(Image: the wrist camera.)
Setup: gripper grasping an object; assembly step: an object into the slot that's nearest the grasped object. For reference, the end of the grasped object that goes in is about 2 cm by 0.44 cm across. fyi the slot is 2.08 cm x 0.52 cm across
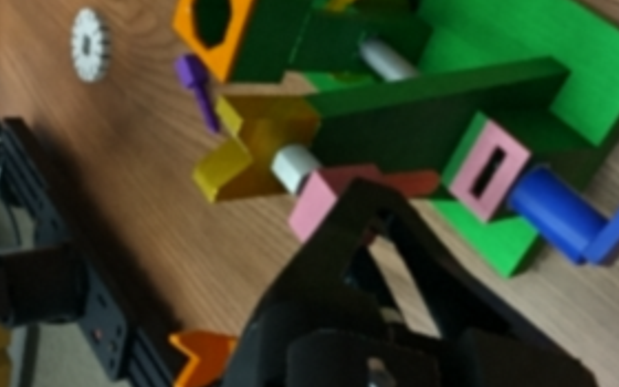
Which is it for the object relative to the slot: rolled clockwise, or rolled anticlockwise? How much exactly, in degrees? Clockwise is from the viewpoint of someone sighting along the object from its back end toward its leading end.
clockwise, 3°
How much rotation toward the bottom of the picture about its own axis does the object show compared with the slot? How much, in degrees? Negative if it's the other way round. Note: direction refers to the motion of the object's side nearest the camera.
3
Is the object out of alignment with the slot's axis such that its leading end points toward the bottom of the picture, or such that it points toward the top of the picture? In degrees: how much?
0°
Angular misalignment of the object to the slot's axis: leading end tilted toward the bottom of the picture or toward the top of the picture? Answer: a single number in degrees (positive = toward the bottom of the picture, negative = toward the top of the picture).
0
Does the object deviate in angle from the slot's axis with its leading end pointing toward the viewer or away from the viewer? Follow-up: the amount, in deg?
toward, 1°
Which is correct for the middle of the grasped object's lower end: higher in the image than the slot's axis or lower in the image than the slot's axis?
lower
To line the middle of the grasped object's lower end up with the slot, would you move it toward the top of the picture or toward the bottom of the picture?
up
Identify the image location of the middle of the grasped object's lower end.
(426, 197)
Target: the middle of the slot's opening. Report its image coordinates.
(486, 172)
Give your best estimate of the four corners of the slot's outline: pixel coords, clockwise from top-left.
(495, 144), (506, 153), (478, 200), (467, 190)
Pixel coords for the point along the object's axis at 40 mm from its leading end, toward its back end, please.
(327, 211)
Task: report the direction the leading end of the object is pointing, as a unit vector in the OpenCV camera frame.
[0.73, -0.07, 0.68]
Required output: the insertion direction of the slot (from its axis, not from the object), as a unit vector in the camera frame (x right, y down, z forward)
[0.71, -0.07, 0.70]
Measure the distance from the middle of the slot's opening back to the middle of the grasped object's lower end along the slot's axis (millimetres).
37.4 mm
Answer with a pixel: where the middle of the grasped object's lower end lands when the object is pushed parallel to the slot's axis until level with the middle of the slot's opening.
(495, 187)
